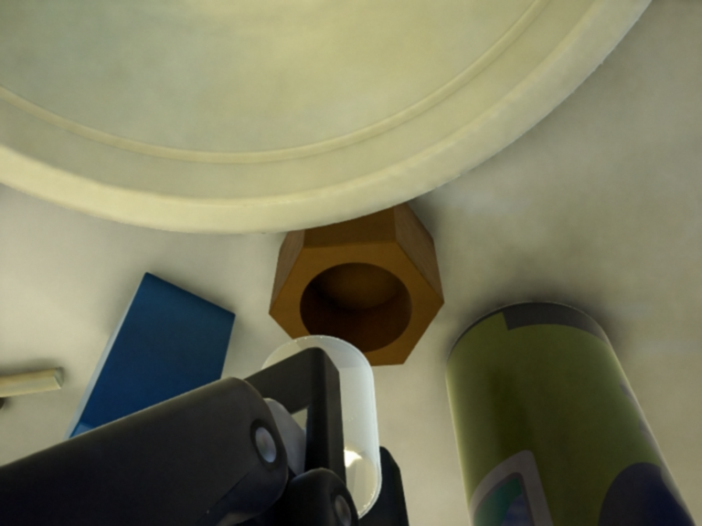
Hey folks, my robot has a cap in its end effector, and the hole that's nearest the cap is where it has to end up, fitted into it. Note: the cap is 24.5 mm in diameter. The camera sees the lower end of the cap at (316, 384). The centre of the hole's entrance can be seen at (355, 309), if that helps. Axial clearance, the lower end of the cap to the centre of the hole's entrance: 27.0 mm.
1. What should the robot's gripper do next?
Tilt the cap's rear end 3.9° left and 8.1° away from the camera, pivoting on its leading end. Move the cap 8.4 mm right. Then slide it straight in.
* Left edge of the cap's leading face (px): (258, 384)
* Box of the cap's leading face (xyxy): [258, 334, 373, 430]
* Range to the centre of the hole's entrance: 17.5 cm
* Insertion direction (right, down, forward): [0.01, -0.54, 0.84]
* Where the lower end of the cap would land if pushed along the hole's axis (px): (321, 309)
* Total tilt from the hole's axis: 9.0°
